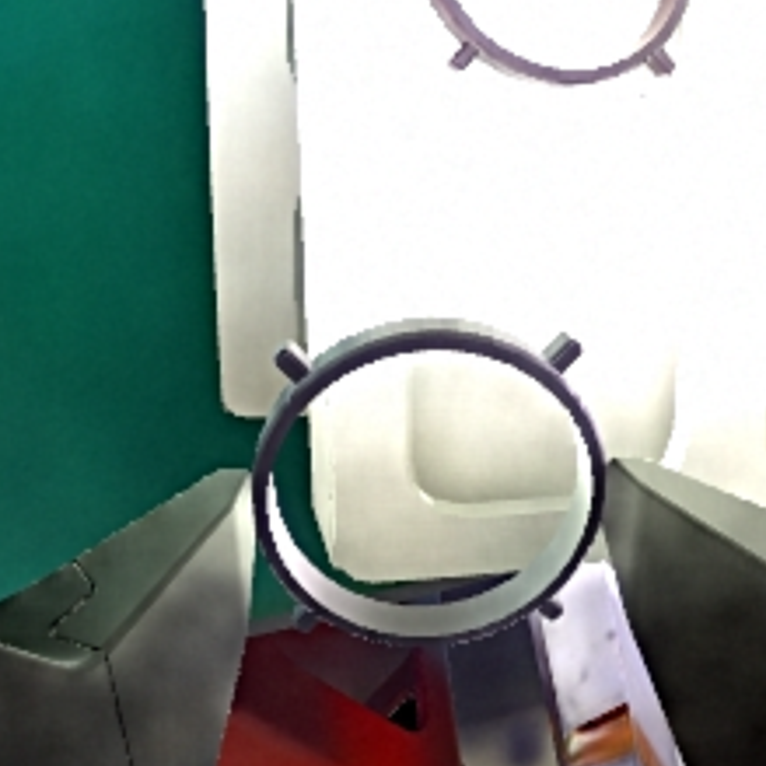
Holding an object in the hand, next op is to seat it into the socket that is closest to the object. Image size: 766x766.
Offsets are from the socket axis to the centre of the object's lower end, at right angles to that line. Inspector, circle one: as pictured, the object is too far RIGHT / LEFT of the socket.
Left

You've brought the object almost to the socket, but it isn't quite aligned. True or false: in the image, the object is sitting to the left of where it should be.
True

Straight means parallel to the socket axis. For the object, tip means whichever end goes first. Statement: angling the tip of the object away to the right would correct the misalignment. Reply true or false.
false

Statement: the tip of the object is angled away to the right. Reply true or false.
true

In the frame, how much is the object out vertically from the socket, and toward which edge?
11 mm, toward the bottom edge

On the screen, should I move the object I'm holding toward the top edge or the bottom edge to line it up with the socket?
top

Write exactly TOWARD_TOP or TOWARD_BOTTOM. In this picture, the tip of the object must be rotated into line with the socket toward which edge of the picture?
TOWARD_BOTTOM
